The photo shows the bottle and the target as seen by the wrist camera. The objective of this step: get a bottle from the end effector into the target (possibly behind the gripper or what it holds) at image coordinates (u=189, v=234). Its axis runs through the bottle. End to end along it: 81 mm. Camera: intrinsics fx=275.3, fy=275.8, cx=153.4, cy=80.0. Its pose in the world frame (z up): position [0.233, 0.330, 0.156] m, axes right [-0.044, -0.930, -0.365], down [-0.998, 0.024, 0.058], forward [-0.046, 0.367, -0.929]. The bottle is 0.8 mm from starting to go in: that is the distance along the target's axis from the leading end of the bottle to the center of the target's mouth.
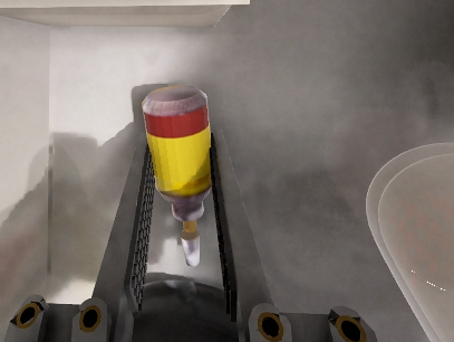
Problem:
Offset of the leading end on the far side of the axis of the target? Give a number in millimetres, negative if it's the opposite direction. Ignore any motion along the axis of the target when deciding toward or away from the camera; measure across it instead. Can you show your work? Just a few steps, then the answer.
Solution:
Leading end at [190, 227], target at [189, 234]
Gap along the axis ≈ 0.8 mm
Pushed straight in, it lands at [190, 229]
Its miss has a component of 5.2 px to the far side
Scale that way ≈ 1.19 px/mm
Offset = 5.2 / 1.19 = 4.4 mm
=> 4.4
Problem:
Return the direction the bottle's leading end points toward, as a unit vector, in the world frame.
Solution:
[-0.98, -0.02, -0.21]
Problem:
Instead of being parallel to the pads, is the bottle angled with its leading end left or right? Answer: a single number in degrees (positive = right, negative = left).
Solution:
2
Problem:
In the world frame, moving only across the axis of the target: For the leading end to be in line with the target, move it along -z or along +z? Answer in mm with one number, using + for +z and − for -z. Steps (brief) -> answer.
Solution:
Move right ≈ -0.7 mm, along [0.06, -0.95, -0.30]
Move to the far side ≈ -4.4 mm, along [0.07, 0.30, -0.95]
z: -0.7 × -0.3 + -4.4 × -0.95 = 4.4 mm
=> 4.4
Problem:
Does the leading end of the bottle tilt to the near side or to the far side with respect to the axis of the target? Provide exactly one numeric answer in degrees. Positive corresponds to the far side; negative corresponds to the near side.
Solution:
7
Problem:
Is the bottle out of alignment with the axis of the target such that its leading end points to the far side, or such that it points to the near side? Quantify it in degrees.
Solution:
7 degrees to the far side
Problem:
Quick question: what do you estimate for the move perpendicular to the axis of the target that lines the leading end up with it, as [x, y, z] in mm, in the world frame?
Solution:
[-0.3, -0.7, 4.3]
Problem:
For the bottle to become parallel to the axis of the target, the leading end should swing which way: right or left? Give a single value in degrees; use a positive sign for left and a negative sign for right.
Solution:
1
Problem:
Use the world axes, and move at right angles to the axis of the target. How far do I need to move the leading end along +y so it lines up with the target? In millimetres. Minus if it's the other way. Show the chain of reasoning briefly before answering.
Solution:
Move right ≈ -0.7 mm, along [0.06, -0.95, -0.30]
Move to the far side ≈ -4.4 mm, along [0.07, 0.30, -0.95]
y: -0.7 × -0.95 + -4.4 × 0.3 = -0.7 mm
=> -0.7
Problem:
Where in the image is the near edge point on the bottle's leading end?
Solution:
[190, 232]
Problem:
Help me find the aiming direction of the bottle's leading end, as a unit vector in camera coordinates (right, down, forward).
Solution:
[0.14, 0.96, 0.23]
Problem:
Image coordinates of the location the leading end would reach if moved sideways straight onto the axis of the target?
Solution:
[189, 232]
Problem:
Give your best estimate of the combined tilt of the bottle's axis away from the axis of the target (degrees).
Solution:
7
